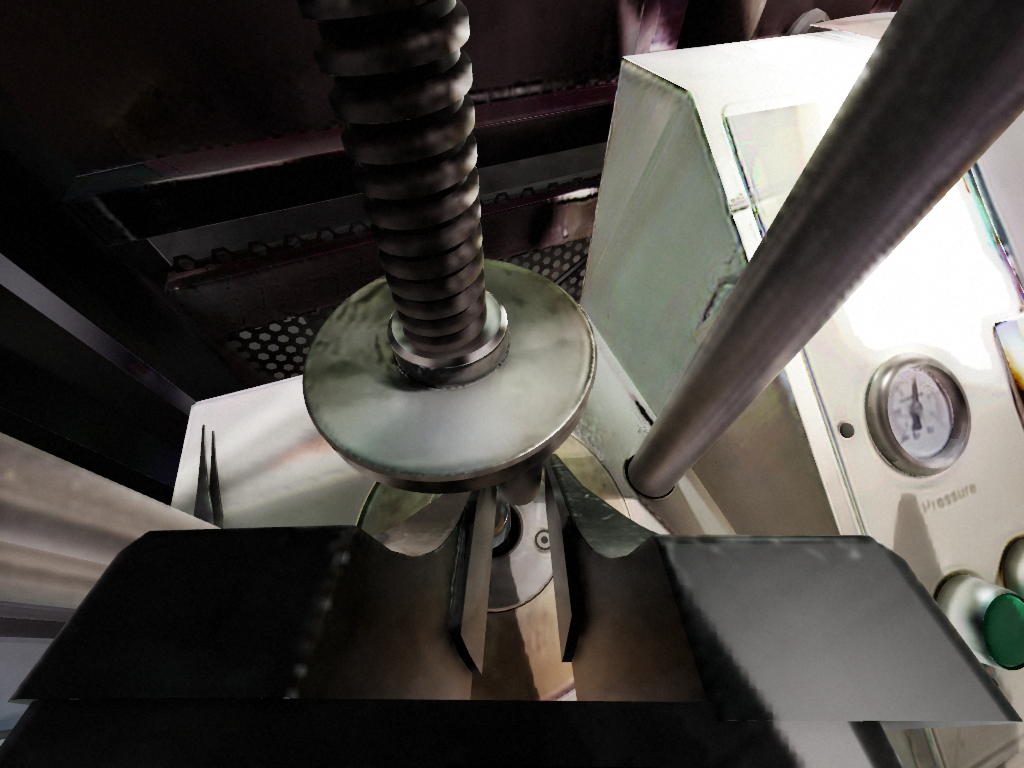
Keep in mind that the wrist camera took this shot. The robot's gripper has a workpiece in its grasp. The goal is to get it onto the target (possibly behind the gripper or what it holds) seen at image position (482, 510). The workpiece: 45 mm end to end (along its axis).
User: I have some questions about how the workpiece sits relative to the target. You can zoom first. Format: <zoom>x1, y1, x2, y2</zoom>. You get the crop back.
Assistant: <zoom>450, 400, 680, 630</zoom>
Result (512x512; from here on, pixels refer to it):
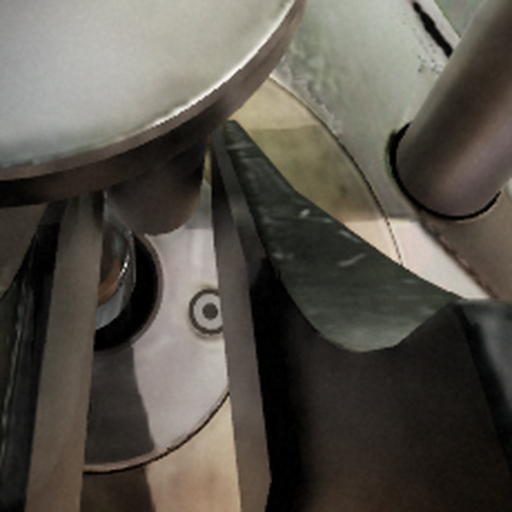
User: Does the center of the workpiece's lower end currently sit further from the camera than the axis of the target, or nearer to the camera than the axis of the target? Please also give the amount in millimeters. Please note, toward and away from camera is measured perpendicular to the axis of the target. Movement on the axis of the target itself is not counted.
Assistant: Further, 5.3 mm
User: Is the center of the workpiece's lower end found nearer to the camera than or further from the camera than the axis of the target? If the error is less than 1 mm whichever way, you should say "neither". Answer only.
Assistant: Further
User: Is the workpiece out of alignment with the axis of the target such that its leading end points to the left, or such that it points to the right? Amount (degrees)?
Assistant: Right, 1°
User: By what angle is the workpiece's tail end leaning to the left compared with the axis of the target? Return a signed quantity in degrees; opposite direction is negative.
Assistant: 1
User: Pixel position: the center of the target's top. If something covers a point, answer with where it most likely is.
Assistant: (71, 247)
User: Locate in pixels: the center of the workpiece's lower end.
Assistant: (153, 188)
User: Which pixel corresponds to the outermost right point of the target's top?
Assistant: (132, 238)
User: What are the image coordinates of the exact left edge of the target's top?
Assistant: (9, 255)
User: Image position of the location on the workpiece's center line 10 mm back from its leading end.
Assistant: (152, 172)
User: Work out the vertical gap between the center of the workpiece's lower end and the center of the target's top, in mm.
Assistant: 11.0 mm
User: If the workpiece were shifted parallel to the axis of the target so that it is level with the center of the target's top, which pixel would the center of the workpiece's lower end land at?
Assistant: (153, 208)
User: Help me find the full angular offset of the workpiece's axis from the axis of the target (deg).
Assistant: 5°
